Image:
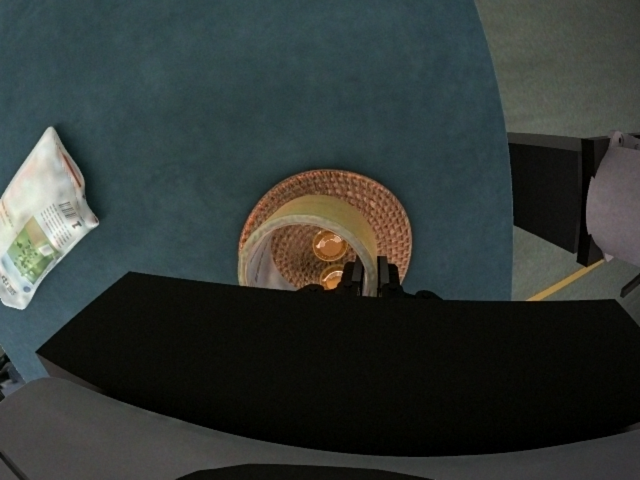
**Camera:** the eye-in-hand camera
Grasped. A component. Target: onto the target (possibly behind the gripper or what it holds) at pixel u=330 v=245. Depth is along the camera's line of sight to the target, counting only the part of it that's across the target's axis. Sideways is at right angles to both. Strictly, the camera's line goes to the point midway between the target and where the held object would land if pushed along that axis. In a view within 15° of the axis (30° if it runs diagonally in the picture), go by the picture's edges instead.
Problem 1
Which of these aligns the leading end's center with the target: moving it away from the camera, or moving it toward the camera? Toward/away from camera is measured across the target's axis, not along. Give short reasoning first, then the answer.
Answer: Leading end at (318, 251), target at (330, 245)
Gap along the axis ≈ 20.9 mm
Pushed straight on, it lands at (315, 242)
Its miss has a component of 8.4 px toward the camera
Scale that way ≈ 1.12 px/mm
Offset = 8.4 / 1.12 = 7.5 mm
Answer: Away
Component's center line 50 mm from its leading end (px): (305, 282)
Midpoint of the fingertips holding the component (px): (370, 272)
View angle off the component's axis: 25°
